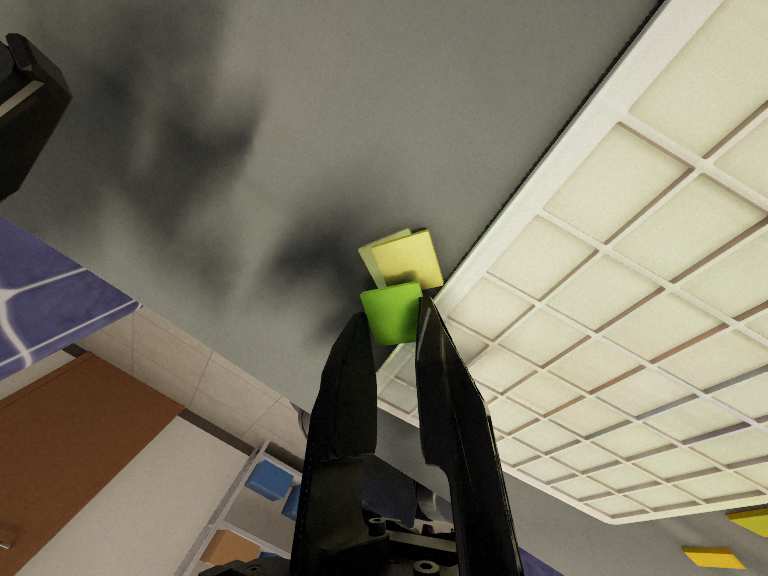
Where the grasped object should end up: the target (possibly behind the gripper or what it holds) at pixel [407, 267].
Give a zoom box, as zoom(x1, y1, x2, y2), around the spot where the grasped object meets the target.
zoom(280, 230, 490, 440)
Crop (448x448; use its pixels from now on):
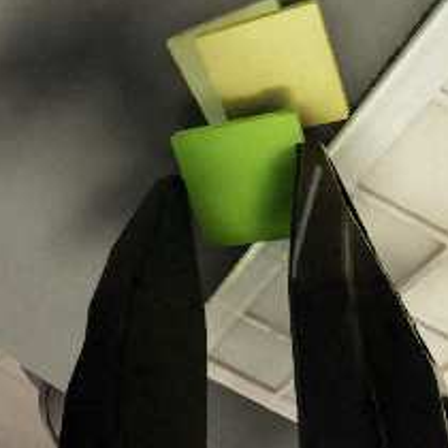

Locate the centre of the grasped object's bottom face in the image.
(250, 179)

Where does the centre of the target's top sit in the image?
(271, 79)

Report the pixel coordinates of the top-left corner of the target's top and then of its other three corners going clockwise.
(192, 38), (316, 1), (350, 119), (235, 142)

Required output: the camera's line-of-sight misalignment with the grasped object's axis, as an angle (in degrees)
28

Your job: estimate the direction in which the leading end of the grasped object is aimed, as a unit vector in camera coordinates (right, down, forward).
[0.27, -0.31, 0.91]

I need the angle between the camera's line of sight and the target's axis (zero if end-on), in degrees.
26

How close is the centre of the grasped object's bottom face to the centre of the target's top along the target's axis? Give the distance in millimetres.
13.1 mm

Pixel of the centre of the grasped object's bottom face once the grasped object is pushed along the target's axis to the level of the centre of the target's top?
(260, 145)

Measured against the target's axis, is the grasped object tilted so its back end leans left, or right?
left

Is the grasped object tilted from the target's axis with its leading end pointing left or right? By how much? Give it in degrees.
5° right

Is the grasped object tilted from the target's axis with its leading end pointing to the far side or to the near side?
far side

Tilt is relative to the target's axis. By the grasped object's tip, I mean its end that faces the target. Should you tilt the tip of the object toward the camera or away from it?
toward

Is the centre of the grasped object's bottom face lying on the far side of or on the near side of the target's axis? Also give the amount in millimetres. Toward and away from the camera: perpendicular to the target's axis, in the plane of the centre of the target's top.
17.4 mm to the far side

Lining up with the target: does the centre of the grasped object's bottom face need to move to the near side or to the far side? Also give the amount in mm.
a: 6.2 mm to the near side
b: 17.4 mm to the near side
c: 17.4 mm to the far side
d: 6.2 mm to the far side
b
